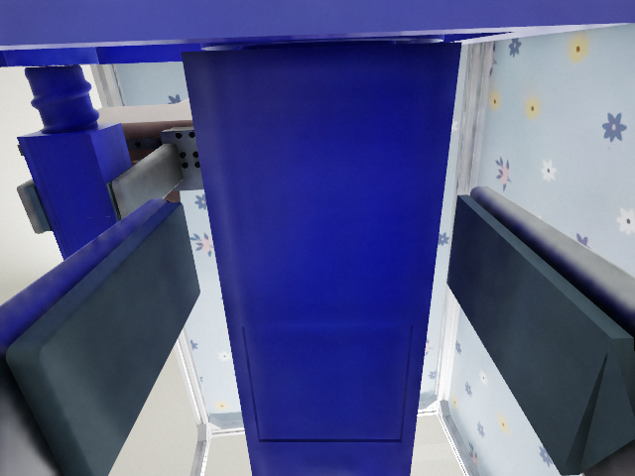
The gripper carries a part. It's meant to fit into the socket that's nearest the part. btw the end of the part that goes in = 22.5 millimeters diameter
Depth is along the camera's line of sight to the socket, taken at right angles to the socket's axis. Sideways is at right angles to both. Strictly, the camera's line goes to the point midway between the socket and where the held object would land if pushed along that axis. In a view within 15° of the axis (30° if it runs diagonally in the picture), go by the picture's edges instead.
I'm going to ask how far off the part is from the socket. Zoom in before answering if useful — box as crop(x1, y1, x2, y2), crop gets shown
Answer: crop(0, 30, 230, 260)
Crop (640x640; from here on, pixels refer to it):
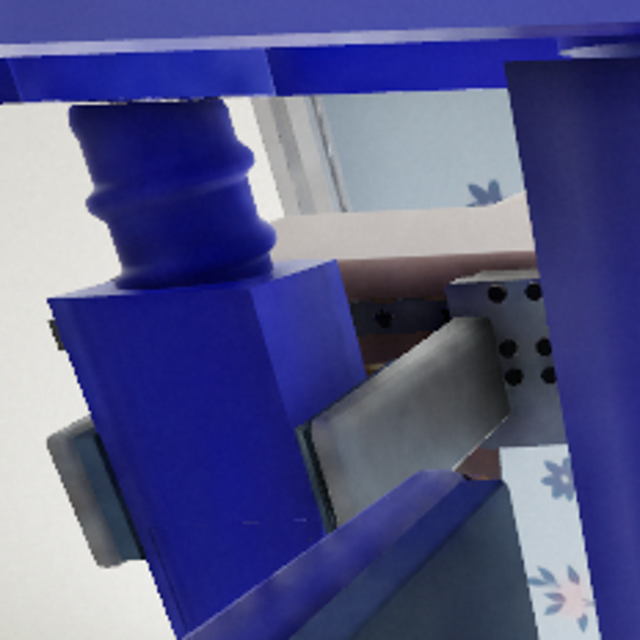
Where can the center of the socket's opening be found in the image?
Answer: (155, 98)
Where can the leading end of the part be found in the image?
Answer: (147, 102)
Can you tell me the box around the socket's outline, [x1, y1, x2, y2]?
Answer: [55, 96, 248, 101]
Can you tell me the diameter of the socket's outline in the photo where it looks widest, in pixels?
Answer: 193 px
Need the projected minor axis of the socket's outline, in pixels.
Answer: 3 px
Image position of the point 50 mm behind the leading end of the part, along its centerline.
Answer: (248, 424)
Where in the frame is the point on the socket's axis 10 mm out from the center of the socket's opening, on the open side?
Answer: (176, 169)
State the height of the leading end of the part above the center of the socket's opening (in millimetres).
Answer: 0 mm
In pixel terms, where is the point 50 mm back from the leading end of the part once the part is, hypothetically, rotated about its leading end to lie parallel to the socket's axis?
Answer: (245, 424)
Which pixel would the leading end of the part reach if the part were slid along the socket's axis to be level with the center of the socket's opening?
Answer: (146, 99)
